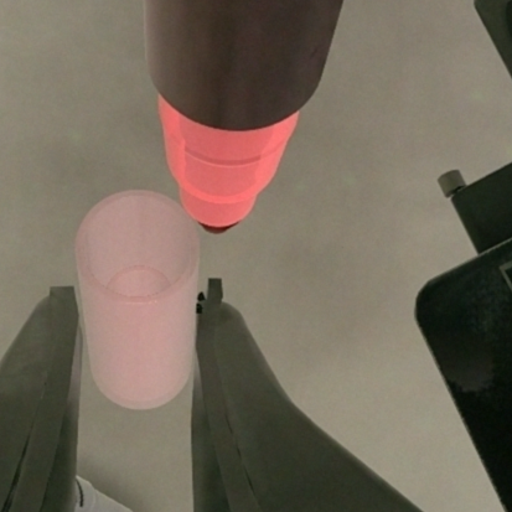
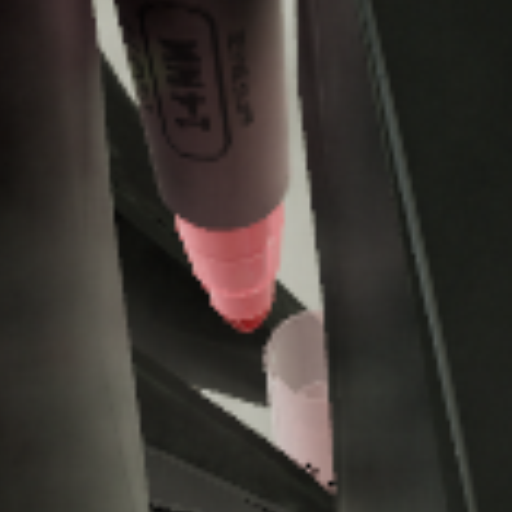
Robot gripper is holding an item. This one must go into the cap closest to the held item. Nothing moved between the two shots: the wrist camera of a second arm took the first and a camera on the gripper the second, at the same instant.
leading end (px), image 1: (217, 223)
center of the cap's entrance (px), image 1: (137, 245)
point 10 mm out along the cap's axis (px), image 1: (136, 204)
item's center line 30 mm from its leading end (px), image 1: (243, 21)
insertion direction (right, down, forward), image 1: [-0.03, 0.43, 0.90]
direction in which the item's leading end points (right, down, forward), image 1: [-0.03, 0.43, 0.90]
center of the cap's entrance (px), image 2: (319, 355)
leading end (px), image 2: (245, 325)
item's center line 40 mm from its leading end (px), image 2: (207, 74)
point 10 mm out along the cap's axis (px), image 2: (316, 315)
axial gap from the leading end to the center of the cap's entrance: 0.0185 m
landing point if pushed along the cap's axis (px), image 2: (257, 398)
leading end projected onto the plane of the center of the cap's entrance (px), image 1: (207, 298)
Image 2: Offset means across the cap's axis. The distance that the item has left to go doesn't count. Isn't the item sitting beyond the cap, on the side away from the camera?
No
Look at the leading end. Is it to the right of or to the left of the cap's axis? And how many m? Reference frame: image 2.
left, 0.0076 m
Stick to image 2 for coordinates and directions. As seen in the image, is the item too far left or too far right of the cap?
Too far left
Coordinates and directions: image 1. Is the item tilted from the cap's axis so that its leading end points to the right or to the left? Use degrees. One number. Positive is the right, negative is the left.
0
